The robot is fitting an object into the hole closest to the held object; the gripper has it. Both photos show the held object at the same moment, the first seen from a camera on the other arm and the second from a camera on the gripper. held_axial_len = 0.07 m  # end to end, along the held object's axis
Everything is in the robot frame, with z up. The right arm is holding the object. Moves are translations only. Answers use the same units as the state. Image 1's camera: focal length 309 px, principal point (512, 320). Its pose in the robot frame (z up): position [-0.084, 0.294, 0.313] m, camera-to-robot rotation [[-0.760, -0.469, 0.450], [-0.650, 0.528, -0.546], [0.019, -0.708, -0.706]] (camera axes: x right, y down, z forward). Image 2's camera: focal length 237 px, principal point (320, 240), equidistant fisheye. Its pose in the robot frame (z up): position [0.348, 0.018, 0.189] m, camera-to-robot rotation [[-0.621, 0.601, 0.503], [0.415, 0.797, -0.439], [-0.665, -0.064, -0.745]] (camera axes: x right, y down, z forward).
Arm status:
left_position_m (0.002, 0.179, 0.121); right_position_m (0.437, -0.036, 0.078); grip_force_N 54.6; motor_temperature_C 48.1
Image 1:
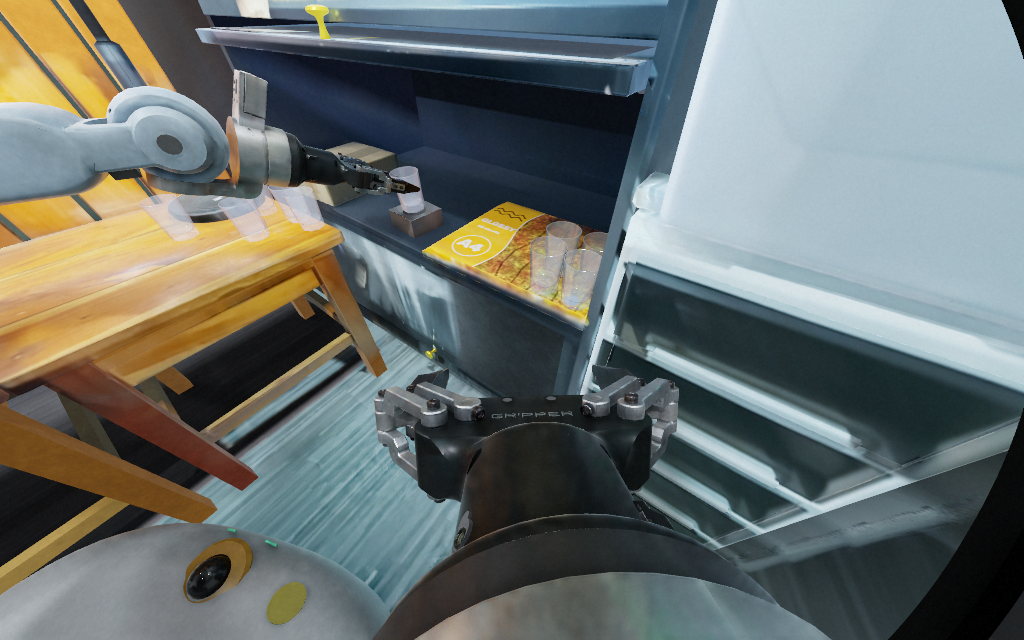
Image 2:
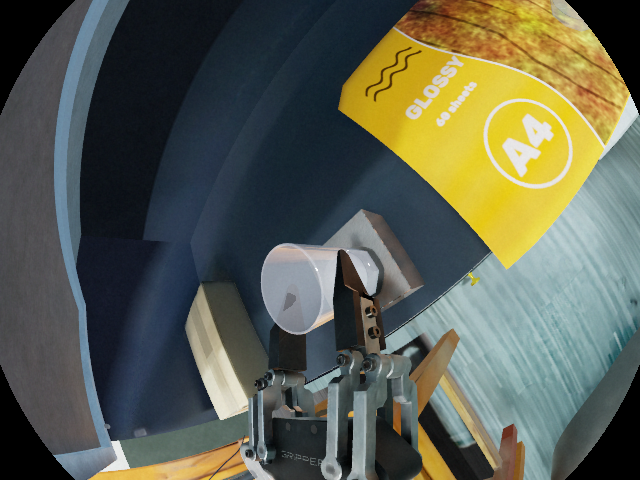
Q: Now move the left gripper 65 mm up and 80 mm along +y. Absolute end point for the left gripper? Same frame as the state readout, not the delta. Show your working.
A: Now at (0.002, 0.179, 0.121)
Move by (0.000, 0.080, 0.065)
x: 0.002 + 0.000 = 0.002
y: 0.179 + 0.080 = 0.259
z: 0.121 + 0.065 = 0.186
Answer: (0.002, 0.259, 0.186)
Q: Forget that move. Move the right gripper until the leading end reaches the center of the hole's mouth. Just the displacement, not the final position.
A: (0.000, 0.000, -0.004)
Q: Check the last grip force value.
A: 54.6 N
